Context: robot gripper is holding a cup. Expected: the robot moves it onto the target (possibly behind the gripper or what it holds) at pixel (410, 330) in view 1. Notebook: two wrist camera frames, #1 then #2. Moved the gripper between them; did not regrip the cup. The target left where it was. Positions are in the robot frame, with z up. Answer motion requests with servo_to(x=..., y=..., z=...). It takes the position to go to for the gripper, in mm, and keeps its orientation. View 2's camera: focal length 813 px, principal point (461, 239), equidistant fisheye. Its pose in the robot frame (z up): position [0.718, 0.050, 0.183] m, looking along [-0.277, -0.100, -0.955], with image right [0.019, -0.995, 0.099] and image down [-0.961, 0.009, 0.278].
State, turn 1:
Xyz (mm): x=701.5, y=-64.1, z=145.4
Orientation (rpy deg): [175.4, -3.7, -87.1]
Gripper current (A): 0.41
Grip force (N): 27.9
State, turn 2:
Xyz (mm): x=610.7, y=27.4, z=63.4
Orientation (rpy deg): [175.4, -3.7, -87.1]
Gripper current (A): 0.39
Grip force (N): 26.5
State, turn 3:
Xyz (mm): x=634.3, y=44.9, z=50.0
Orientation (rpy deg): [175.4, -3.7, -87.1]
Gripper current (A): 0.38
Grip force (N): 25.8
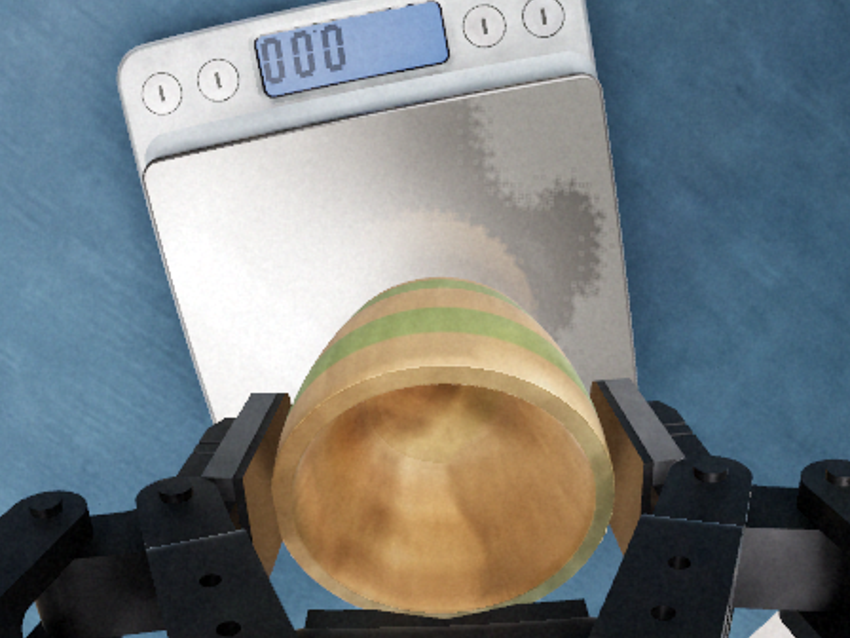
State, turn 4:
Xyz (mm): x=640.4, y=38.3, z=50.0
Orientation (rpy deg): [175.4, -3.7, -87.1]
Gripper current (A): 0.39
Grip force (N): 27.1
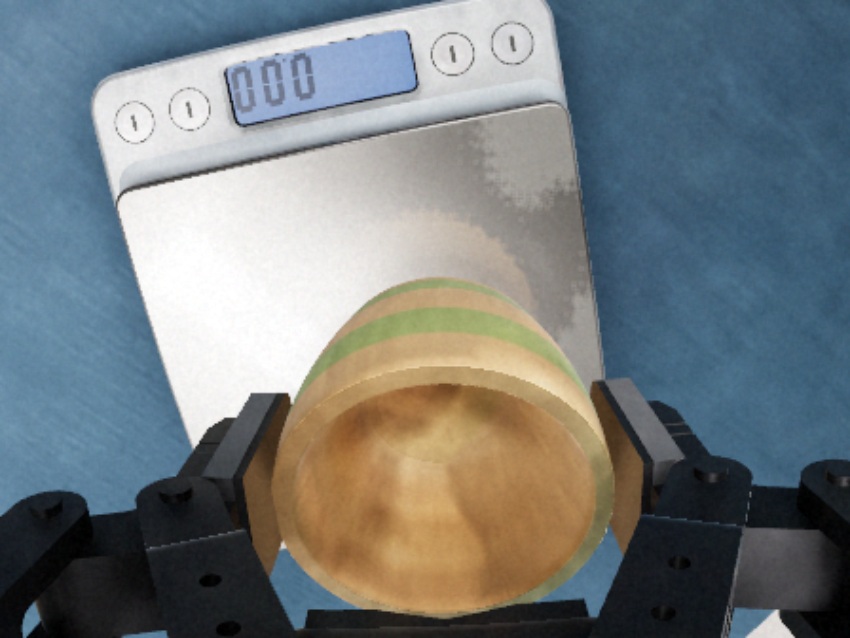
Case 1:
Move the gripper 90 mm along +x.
servo_to(x=730.4, y=38.3, z=50.0)
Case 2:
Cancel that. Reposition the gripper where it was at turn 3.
servo_to(x=634.3, y=44.9, z=50.0)
